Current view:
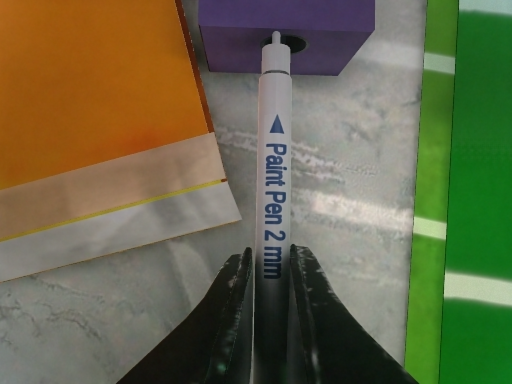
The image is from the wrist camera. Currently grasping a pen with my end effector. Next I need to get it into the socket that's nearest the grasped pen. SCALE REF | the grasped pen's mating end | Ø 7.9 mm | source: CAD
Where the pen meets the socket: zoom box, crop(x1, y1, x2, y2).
crop(200, 0, 370, 170)
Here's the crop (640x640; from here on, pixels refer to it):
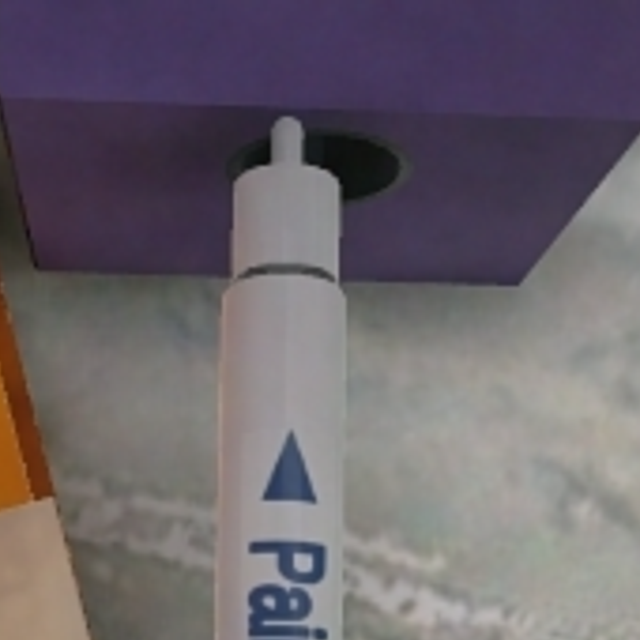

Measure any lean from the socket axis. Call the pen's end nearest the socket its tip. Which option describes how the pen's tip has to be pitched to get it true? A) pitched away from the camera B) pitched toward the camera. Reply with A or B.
B

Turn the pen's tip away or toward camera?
toward

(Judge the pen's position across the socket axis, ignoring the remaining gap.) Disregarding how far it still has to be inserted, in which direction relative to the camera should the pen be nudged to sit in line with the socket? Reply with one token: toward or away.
away

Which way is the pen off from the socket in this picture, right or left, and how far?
Left, 2.5 mm

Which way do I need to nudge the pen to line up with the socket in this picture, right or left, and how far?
Right, 2.5 mm

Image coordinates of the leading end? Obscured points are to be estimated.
(287, 118)

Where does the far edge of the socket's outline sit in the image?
(317, 203)

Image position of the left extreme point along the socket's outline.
(237, 172)

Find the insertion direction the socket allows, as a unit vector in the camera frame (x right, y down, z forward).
[0.01, -1.00, 0.02]

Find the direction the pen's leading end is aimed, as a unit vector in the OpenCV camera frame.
[0.02, -0.99, 0.10]

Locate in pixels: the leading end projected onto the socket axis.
(318, 182)

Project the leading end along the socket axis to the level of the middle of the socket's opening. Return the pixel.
(287, 106)
